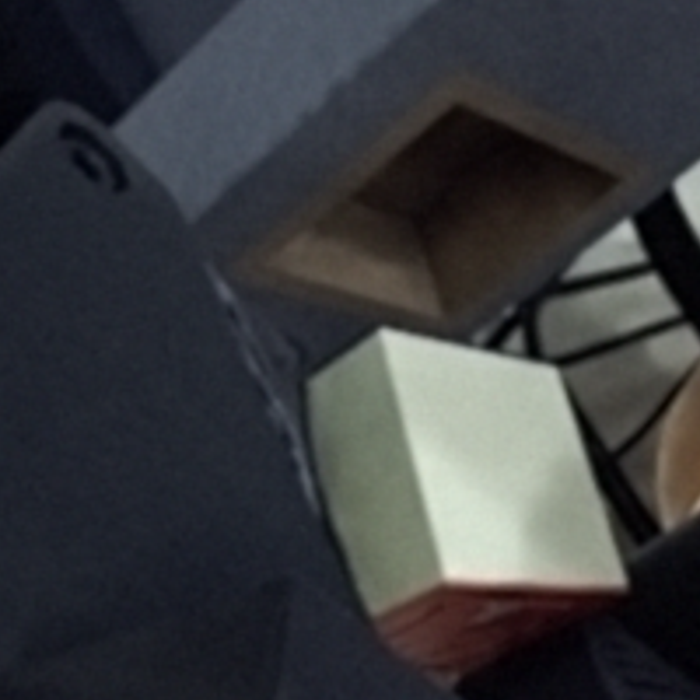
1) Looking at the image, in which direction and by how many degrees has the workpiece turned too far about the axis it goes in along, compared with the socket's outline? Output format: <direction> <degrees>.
counterclockwise 3
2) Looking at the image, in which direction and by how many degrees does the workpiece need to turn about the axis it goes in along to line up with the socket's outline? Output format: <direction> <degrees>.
clockwise 3
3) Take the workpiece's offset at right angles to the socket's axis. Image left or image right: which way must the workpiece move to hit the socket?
Image right
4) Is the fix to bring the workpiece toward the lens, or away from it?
Toward the lens, 5.2 mm.
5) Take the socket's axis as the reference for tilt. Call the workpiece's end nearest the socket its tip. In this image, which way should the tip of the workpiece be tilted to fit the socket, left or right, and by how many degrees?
Left, 3 degrees
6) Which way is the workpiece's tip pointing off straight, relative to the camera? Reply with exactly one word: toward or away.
toward
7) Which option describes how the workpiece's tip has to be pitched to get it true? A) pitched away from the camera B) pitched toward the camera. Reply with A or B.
A
